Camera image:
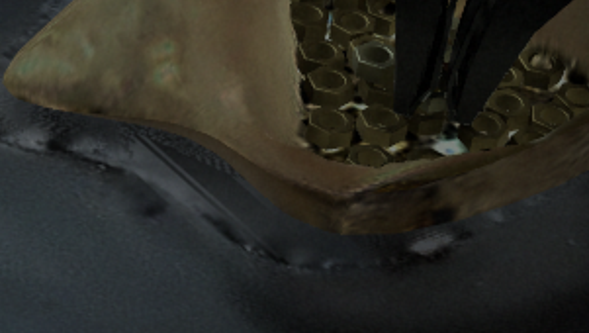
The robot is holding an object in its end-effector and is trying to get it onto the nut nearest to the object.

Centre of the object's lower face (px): (430, 96)
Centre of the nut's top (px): (424, 106)
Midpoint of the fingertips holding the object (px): (431, 86)
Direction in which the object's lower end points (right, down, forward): [-0.17, 0.69, 0.71]
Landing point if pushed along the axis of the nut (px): (425, 120)
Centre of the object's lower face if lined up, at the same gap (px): (429, 81)
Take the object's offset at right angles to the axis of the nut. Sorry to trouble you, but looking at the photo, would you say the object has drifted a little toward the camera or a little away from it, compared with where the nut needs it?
toward
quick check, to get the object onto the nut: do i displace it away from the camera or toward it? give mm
away from the camera, 4.3 mm
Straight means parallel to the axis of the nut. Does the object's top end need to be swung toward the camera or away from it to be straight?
The top end needs to be swung away from the camera.
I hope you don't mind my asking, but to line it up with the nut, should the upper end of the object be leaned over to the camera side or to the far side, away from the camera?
Far side
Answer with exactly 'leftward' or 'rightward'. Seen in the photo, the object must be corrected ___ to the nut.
leftward
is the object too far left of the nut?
no
